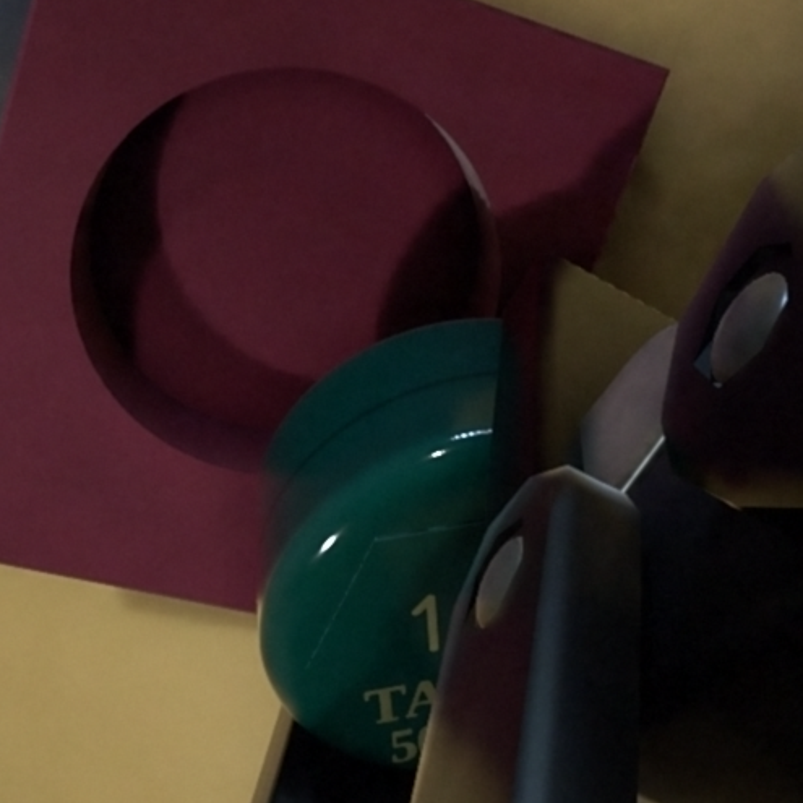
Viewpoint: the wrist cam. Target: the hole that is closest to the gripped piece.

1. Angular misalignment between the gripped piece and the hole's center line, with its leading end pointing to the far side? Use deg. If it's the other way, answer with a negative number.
-14
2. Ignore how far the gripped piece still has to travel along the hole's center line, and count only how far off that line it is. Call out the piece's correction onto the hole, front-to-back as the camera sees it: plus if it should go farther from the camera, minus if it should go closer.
-22.2 mm
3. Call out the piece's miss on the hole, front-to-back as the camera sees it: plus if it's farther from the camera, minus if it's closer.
+22.2 mm
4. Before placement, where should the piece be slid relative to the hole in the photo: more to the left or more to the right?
It should be slid more to the left.
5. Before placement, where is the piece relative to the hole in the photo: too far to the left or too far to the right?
It's too far to the right.
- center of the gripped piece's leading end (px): (456, 482)
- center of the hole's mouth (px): (292, 281)
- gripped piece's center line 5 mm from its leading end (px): (467, 519)
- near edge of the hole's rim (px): (234, 73)
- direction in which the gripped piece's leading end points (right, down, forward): [-0.19, -0.46, 0.87]
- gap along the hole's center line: 7.4 mm
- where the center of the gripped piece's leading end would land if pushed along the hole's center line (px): (443, 448)
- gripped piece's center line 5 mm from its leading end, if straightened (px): (466, 508)
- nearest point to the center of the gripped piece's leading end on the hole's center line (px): (294, 305)
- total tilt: 14°
